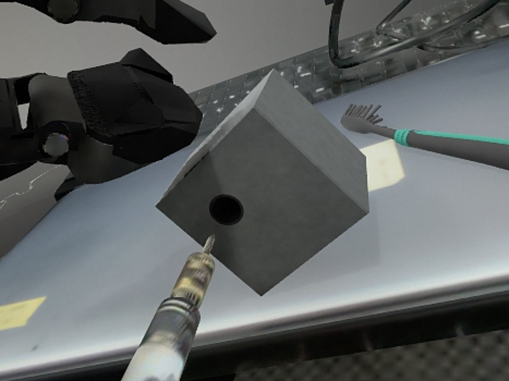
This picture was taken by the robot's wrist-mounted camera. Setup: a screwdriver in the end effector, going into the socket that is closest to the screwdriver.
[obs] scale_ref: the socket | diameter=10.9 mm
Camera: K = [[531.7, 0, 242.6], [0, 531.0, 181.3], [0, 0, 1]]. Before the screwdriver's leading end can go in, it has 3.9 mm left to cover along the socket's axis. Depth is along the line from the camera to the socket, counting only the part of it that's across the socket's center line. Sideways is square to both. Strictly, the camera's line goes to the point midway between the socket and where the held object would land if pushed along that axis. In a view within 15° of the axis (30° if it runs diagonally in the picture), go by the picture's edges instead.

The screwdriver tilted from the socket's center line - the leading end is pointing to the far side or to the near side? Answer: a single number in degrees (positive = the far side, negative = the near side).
-1
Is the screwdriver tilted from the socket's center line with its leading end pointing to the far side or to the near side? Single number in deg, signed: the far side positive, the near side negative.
-1
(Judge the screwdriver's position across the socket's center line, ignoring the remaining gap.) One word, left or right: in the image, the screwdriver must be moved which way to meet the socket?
right
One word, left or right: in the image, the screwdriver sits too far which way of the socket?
left
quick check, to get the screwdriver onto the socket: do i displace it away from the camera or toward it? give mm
toward the camera, 9.3 mm
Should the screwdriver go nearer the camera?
Yes
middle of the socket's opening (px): [226, 210]
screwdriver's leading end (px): [213, 234]
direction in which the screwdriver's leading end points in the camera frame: [0.18, -0.46, 0.87]
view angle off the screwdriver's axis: 36°
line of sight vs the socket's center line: 32°
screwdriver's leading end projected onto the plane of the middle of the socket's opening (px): [216, 228]
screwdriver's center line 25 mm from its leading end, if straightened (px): [196, 273]
